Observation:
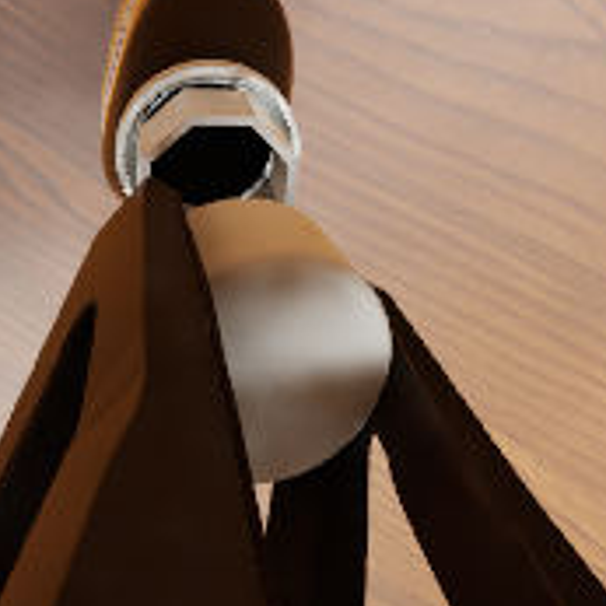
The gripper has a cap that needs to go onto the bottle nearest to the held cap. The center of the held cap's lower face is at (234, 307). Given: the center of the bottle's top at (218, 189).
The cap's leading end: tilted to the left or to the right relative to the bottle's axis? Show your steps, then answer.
Leading end at (234, 307)
10 mm back along its center line: (257, 349)
If it were straight, that would be at (245, 355)
The difference has a component of 13.1 px to the right
At about 8.69 px/mm, that's 13.1 / 8.69 = 1.5 mm
Its back end leans asin(1.5 / 10) = 9° that way, so its leading end points to the left
So: left
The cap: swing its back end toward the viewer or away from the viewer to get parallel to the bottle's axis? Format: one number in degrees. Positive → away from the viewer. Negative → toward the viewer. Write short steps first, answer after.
If it were straight, the cap would be seen about 34° from end-on
It's seen about 32° from end-on
Its back end leans 34 - 32 = 2° toward the viewer, so its leading end points away from the viewer
So: 2
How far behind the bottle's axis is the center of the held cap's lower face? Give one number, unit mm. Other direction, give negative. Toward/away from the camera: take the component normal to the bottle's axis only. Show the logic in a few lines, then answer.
Leading end at (234, 307), bottle at (218, 189)
Gap along the axis ≈ 18.8 mm
Pushed straight on, it lands at (217, 237)
Its miss has a component of 45.7 px away from the viewer
Scale that way ≈ 6.09 px/mm
Offset = 45.7 / 6.09 = 7.5 mm
So: 7.5
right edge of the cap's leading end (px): (342, 270)
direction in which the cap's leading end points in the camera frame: [-0.24, -0.26, 0.93]
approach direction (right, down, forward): [-0.10, -0.34, 0.93]
